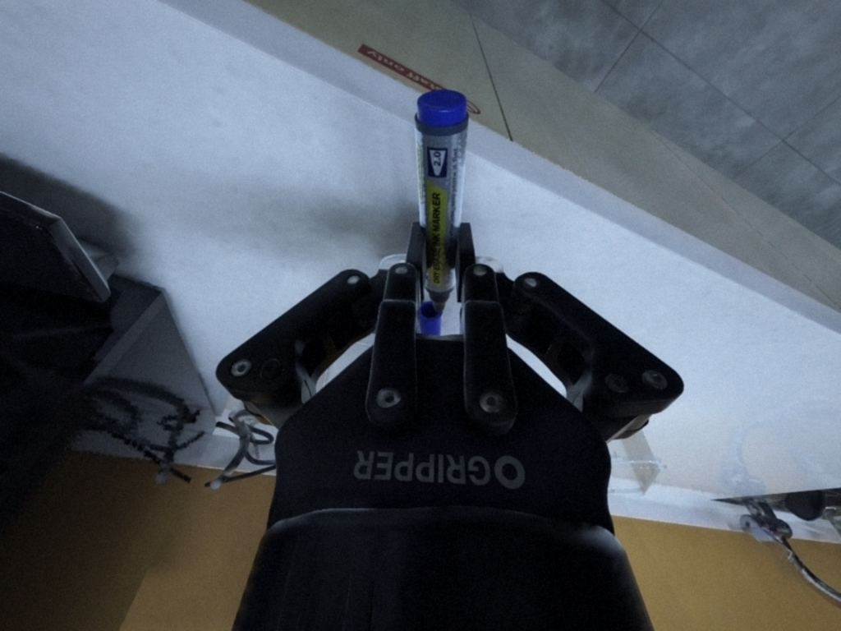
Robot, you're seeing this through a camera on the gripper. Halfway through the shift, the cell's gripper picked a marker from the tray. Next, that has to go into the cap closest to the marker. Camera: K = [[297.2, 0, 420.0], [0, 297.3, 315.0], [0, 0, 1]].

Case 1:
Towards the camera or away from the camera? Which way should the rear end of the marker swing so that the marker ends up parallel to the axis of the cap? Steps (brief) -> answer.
If it were straight, the marker would be seen about 39° from end-on
It's seen about 35° from end-on
Its rear end leans 39 - 35 = 4° towards the camera, so its leading end points away from the camera
=> away
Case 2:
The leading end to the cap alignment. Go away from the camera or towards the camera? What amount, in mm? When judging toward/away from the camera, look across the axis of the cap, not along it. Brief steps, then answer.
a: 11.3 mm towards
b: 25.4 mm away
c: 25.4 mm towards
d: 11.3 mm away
Leading end at (439, 313), cap at (429, 310)
Gap along the axis ≈ 10.4 mm
Pushed straight in, it lands at (438, 323)
Its miss has a component of 12.5 px towards the camera
Scale that way ≈ 1.11 px/mm
Offset = 12.5 / 1.11 = 11.3 mm
=> d
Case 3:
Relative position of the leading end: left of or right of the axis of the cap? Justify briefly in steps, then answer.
Leading end at (439, 313), cap at (429, 310)
Gap along the axis ≈ 10.4 mm
Pushed straight in, it lands at (438, 323)
Its miss has a component of 9.0 px right
Scale that way ≈ 1.42 px/mm
Offset = 9.0 / 1.42 = 6.3 mm
=> right
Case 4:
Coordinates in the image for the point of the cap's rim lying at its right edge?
(439, 310)
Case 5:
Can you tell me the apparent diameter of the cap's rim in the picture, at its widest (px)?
19
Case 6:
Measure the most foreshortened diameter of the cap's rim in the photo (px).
15
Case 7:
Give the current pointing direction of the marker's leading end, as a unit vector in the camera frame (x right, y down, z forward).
[0.04, 0.57, 0.82]
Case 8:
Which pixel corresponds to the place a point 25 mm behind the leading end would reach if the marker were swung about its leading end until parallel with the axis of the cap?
(439, 287)
